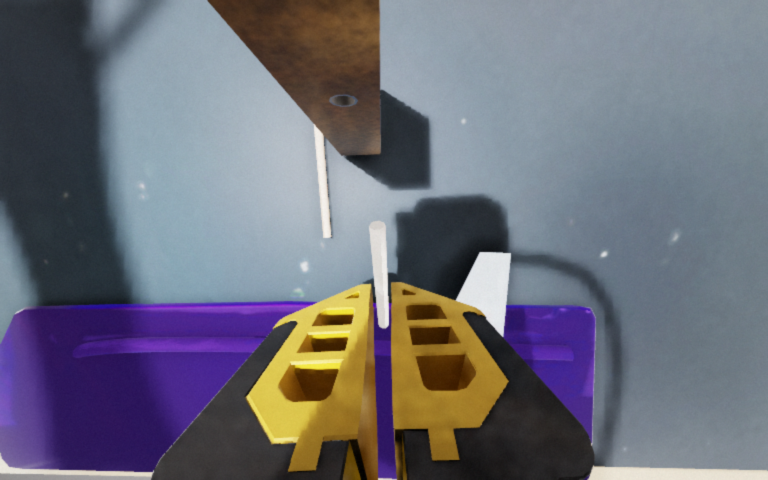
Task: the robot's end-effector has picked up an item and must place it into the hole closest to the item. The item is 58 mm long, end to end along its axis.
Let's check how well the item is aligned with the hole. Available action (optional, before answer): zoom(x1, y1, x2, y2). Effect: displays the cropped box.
zoom(200, 60, 540, 400)
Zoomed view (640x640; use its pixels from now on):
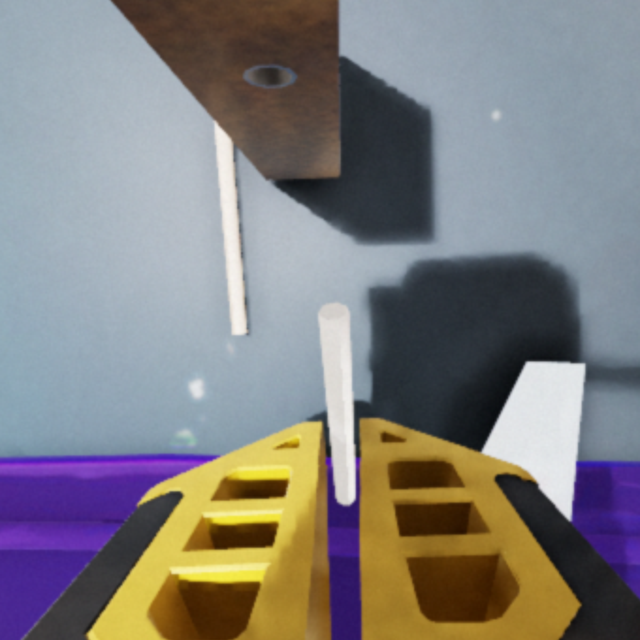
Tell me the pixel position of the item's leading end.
(333, 310)
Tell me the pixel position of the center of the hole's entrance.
(270, 77)
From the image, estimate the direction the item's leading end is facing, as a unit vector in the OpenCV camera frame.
[-0.03, -0.75, -0.67]
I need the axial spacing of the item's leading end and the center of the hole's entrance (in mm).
31.3
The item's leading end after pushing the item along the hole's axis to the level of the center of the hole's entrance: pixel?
(323, 99)
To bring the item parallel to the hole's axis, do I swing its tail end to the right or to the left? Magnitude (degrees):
2° left
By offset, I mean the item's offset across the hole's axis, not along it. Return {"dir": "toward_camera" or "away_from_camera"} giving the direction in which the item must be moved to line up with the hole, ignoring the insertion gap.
{"dir": "toward_camera"}
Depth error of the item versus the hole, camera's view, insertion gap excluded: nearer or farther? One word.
farther
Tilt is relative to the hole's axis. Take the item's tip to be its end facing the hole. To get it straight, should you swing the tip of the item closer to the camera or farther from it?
farther
